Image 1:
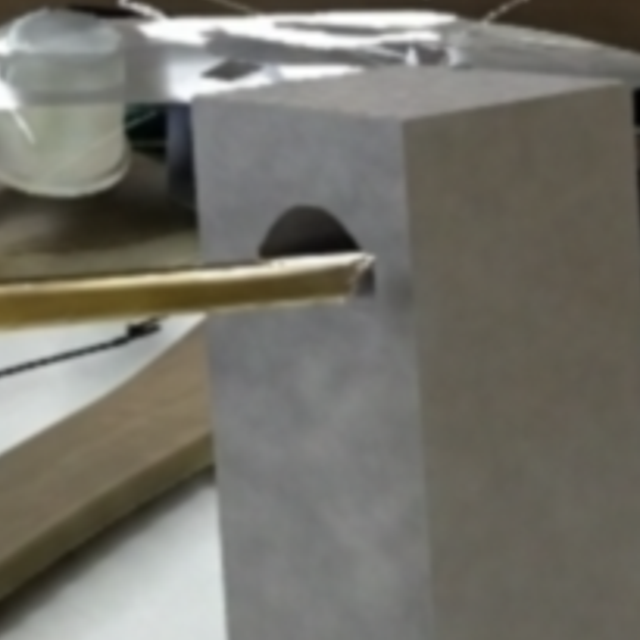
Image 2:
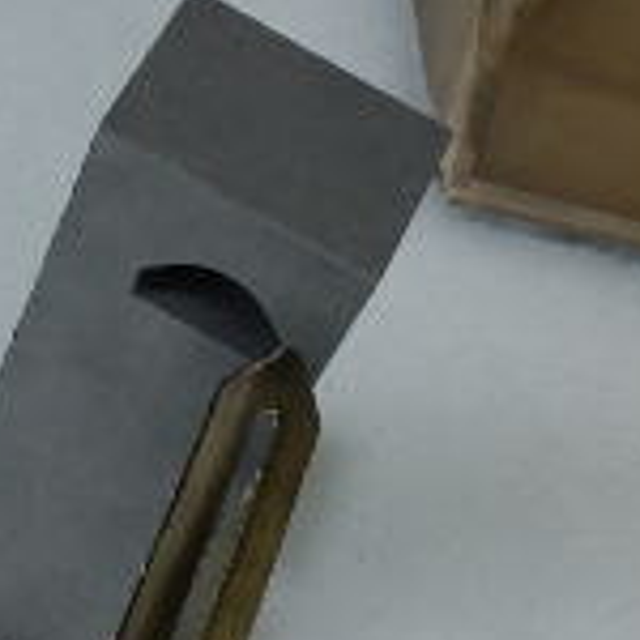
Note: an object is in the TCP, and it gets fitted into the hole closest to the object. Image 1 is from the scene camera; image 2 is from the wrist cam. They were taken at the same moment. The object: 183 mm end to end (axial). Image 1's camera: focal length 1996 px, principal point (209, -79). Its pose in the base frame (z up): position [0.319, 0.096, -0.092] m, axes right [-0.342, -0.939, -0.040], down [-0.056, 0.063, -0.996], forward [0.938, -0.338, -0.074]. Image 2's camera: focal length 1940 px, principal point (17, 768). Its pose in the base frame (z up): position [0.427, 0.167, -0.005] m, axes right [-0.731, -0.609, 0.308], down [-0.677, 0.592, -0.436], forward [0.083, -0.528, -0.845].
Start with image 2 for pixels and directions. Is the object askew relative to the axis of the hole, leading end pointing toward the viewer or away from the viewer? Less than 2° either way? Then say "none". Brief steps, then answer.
If it were straight, the object would be seen about 43° from end-on
It's seen about 40° from end-on
Its tail end leans 43 - 40 = 3° toward the viewer, so its leading end points away from the viewer
Final answer: Away
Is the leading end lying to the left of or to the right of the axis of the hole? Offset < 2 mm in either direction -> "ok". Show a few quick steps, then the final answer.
Leading end at (293, 350), hole at (212, 304)
Gap along the axis ≈ 1.1 mm
Pushed straight in, it lands at (297, 342)
Its miss has a component of 92.8 px to the right
Scale that way ≈ 11.2 px/mm
Offset = 92.8 / 11.2 = 8.3 mm
Final answer: Right
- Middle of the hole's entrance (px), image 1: (313, 254)
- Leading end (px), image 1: (370, 258)
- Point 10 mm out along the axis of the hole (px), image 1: (203, 277)
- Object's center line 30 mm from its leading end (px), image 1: (15, 308)
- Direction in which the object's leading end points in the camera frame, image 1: [0.79, 0.00, 0.62]
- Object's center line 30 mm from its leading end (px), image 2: (202, 580)
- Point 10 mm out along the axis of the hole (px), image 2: (172, 375)
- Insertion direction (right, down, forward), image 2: [0.41, -0.74, 0.53]
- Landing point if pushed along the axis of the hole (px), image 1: (382, 255)
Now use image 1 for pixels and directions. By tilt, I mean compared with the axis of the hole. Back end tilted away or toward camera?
toward
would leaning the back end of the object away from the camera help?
yes
